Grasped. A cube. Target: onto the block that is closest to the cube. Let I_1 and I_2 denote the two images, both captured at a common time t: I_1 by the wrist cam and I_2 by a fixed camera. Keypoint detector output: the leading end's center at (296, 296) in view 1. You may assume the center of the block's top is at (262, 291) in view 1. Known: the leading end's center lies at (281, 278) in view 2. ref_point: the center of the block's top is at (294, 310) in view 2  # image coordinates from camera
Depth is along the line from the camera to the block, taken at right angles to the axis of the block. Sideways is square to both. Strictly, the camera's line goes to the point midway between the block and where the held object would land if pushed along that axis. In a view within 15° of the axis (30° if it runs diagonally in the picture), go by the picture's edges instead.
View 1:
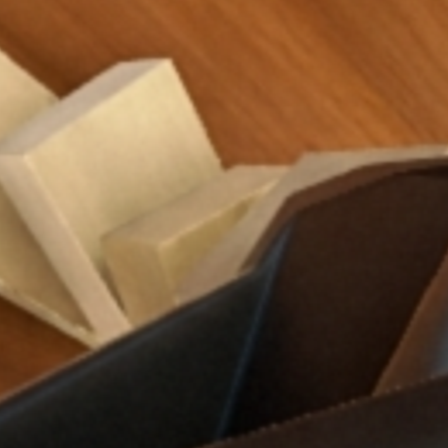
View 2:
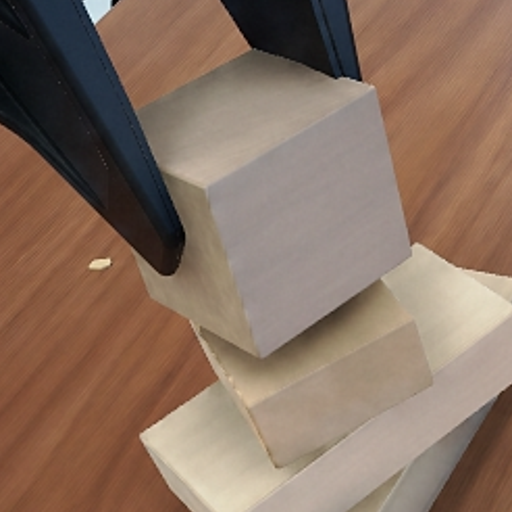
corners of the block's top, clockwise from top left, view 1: (156, 246), (303, 164), (344, 326), (218, 424)
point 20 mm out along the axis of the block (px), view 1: (364, 310)
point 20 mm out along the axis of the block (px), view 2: (253, 210)
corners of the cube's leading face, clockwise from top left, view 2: (148, 299), (298, 207), (415, 256), (261, 362)
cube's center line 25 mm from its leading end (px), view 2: (235, 130)
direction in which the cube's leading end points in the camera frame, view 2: [0.16, 0.77, 0.62]
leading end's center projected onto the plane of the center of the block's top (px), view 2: (295, 311)
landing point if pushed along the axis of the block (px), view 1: (263, 289)

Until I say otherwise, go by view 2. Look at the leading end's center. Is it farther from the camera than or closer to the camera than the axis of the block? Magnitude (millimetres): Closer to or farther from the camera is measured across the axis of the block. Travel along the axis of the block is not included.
closer, 0.4 mm

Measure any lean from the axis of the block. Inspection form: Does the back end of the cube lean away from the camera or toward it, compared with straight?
The back end leans 6° away from the camera.

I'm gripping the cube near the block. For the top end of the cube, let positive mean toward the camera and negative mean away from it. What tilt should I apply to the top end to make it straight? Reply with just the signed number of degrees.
6

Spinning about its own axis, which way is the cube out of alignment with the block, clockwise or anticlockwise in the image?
It's out anticlockwise.

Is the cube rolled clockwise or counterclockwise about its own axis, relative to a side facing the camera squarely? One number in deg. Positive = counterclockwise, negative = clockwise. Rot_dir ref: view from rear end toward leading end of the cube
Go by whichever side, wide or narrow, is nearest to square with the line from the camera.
+29

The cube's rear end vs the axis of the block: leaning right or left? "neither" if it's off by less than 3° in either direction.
right

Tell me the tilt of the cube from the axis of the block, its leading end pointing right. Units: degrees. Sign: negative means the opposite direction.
-4

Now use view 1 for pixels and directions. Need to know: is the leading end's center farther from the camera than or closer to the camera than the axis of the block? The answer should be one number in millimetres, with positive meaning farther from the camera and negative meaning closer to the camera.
+0.3
